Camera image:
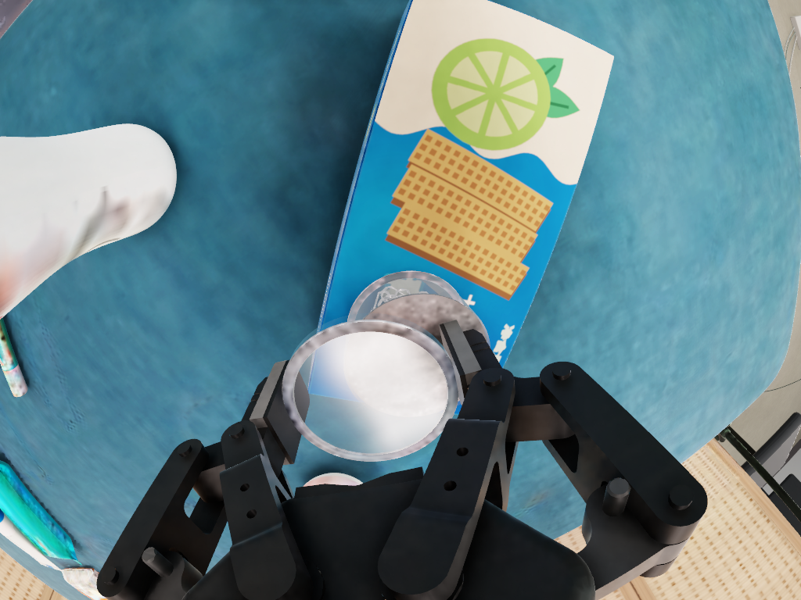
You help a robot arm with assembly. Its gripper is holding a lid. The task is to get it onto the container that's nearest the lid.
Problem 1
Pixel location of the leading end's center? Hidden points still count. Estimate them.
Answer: (370, 390)
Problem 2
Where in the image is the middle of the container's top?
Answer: (418, 361)
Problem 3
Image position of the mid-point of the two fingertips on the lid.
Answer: (370, 364)
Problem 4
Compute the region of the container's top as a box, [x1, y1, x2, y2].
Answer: [343, 292, 489, 418]
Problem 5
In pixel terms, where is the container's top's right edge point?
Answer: (489, 345)
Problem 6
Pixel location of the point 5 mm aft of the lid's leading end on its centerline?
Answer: (370, 399)
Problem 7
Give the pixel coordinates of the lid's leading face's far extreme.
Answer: (386, 449)
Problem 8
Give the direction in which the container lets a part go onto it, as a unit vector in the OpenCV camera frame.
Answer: [-0.13, -0.39, 0.91]
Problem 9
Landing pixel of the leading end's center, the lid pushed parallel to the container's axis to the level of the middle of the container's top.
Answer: (368, 366)
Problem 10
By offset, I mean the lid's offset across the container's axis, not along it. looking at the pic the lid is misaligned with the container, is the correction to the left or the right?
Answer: to the right
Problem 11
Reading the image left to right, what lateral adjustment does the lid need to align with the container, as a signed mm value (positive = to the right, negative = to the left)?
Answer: +19.5 mm
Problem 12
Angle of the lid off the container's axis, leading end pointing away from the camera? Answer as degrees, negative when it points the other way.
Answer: +1
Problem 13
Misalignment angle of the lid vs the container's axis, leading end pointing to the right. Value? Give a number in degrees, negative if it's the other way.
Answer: +3
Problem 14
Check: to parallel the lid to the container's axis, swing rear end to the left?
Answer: No
